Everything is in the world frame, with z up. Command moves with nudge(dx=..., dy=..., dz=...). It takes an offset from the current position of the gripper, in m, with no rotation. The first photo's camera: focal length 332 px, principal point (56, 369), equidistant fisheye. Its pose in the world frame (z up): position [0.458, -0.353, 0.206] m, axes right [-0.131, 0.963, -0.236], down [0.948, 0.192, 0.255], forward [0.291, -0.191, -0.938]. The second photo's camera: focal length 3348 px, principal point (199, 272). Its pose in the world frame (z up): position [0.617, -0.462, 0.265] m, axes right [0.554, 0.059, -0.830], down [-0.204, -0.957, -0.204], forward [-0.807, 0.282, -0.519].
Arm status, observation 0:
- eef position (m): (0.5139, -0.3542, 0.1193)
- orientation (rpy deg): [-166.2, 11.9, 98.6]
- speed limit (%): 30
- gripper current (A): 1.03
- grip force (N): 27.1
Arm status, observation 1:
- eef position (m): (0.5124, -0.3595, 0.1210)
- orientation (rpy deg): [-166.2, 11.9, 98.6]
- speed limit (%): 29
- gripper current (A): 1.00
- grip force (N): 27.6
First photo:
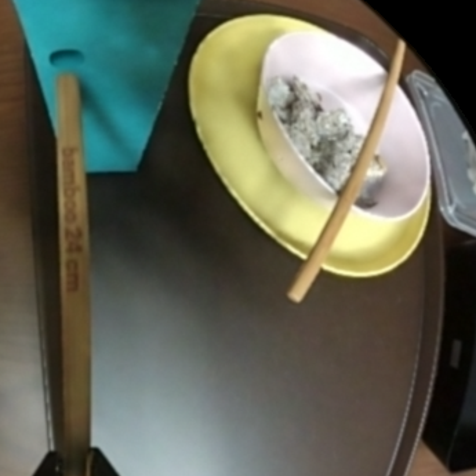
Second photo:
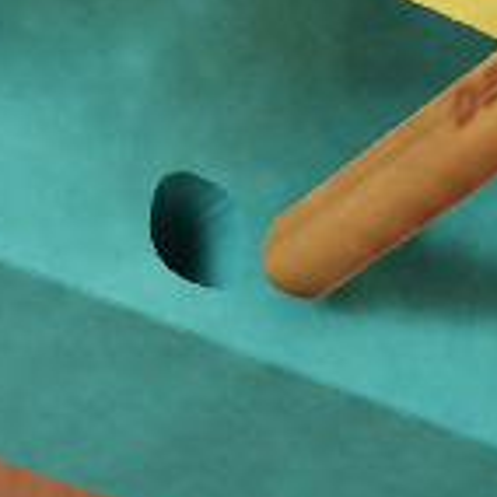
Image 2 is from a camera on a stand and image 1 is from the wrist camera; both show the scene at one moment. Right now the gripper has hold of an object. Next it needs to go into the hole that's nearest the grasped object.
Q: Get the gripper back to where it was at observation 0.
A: nudge(dx=0.0015, dy=0.0053, dz=-0.0017)
